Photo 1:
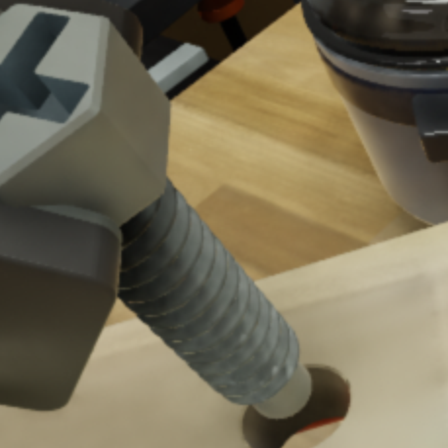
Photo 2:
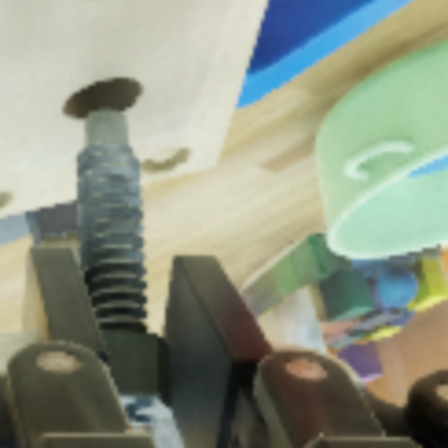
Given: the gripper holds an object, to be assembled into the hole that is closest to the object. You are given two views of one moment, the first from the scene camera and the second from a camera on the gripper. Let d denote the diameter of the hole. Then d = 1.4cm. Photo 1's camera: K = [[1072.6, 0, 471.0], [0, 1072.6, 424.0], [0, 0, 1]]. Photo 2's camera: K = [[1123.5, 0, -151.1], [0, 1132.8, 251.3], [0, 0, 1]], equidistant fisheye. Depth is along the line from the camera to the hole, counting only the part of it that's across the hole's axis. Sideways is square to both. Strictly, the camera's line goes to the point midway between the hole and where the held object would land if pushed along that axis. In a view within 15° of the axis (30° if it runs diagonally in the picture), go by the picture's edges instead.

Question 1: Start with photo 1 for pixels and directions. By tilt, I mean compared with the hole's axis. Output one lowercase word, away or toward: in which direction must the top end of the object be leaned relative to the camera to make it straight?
away
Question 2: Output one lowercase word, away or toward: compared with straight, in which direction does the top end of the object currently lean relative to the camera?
toward
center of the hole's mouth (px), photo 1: (294, 409)
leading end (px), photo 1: (284, 392)
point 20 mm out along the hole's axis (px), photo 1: (226, 289)
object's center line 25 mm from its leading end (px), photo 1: (177, 277)
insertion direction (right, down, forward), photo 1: [0.25, 0.63, 0.74]
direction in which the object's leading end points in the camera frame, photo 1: [0.27, 0.43, 0.86]
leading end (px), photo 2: (105, 118)
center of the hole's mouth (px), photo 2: (103, 100)
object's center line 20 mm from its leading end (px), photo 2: (110, 225)
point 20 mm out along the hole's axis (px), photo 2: (135, 204)
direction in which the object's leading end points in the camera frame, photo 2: [0.06, -0.91, 0.40]
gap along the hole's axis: 3.6 mm
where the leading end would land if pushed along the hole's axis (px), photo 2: (100, 100)
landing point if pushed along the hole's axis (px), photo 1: (295, 411)
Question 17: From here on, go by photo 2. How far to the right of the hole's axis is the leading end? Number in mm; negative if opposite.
-0.5
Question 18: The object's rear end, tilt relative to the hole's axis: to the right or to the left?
left
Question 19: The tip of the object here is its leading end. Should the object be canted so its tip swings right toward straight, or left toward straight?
Left
